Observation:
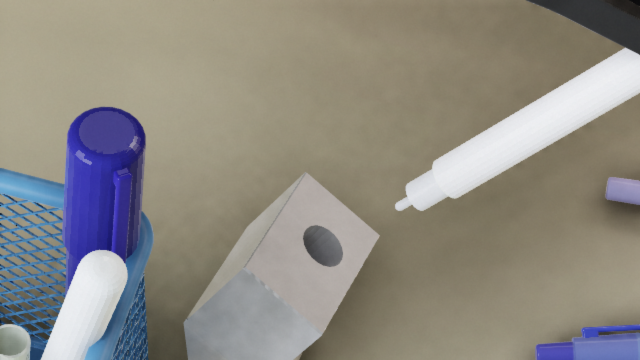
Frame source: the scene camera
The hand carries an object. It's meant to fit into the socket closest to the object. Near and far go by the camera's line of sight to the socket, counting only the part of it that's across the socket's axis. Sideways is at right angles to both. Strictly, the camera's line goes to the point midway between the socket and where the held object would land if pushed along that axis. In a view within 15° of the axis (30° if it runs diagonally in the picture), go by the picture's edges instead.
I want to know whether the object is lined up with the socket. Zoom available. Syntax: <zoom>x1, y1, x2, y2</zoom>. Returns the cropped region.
<zoom>220, 100, 470, 350</zoom>
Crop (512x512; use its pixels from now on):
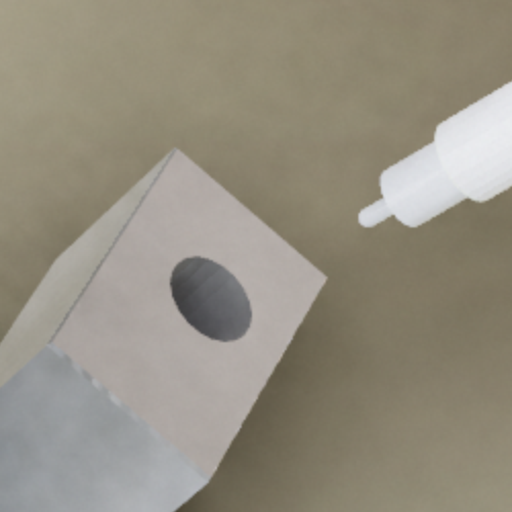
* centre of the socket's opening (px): (211, 299)
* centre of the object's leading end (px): (360, 221)
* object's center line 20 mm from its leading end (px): (475, 154)
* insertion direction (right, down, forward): [-0.55, 0.52, 0.65]
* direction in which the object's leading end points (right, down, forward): [-0.74, 0.45, 0.51]
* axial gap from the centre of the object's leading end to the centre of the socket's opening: 24.8 mm
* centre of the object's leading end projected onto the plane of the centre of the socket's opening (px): (256, 313)
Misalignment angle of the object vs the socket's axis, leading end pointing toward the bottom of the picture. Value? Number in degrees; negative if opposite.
-10
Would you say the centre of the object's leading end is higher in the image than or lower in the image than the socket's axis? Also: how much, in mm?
lower, 5.6 mm
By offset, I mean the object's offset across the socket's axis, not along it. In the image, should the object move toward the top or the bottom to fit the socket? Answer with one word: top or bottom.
top
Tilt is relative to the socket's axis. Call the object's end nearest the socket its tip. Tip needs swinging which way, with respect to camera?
Away from the camera.
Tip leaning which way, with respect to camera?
Toward the camera.
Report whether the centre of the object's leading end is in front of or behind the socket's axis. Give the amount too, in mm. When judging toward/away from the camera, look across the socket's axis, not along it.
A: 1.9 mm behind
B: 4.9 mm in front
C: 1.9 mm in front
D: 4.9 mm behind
D
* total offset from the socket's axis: 7.4 mm
